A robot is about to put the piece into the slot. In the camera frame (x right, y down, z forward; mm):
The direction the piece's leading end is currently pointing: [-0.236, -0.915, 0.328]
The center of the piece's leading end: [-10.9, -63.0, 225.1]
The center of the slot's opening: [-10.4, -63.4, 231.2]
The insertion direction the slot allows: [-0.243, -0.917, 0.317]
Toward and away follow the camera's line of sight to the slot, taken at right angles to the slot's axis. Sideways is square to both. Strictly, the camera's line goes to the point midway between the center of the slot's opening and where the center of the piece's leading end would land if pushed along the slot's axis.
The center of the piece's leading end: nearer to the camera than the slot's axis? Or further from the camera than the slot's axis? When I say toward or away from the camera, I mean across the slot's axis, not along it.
nearer
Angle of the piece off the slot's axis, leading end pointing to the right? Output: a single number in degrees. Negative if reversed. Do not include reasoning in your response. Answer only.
0
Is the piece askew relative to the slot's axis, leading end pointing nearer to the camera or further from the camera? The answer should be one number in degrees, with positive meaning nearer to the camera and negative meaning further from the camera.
-1
